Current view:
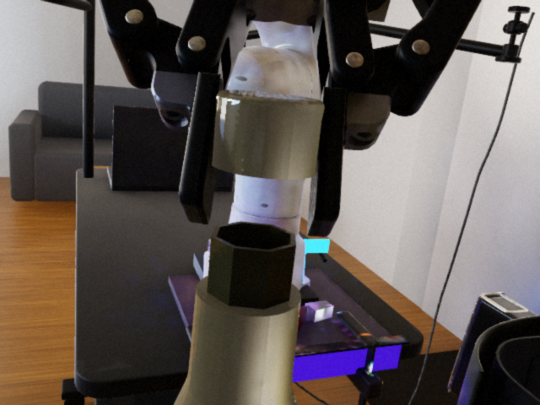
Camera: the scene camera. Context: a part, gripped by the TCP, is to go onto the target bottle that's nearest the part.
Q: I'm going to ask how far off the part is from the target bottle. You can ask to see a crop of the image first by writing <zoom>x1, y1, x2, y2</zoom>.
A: <zoom>140, 30, 390, 280</zoom>
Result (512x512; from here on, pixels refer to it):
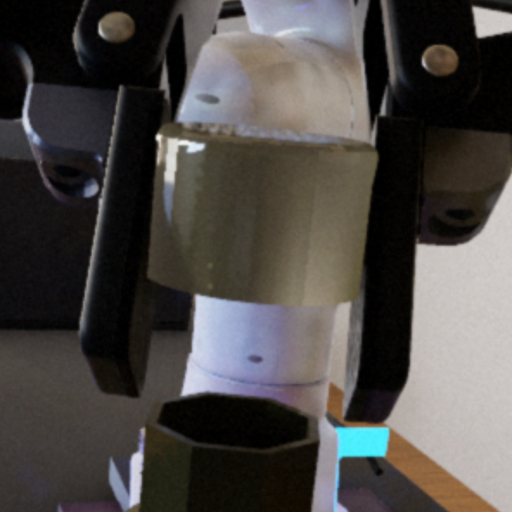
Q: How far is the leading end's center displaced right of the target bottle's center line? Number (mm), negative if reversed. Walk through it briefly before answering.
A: Leading end at (254, 279), target bottle at (234, 420)
Gap along the axis ≈ 19.0 mm
Pushed straight on, it lands at (241, 409)
Its miss has a component of 5.7 px right
Scale that way ≈ 7.1 px/mm
Offset = 5.7 / 7.1 = 0.8 mm
Answer: 0.8
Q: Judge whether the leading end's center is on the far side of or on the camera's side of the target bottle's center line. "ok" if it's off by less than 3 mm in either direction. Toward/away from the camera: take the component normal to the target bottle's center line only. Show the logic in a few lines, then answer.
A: Leading end at (254, 279), target bottle at (234, 420)
Gap along the axis ≈ 19.0 mm
Pushed straight on, it lands at (241, 409)
Its miss has a component of 11.5 px away from the camera
Scale that way ≈ 2.28 px/mm
Offset = 11.5 / 2.28 = 5.0 mm
Answer: Far side
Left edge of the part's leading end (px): (143, 268)
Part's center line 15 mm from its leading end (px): (265, 170)
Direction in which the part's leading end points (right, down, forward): [-0.10, 0.96, 0.26]
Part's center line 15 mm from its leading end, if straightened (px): (265, 170)
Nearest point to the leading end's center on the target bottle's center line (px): (248, 285)
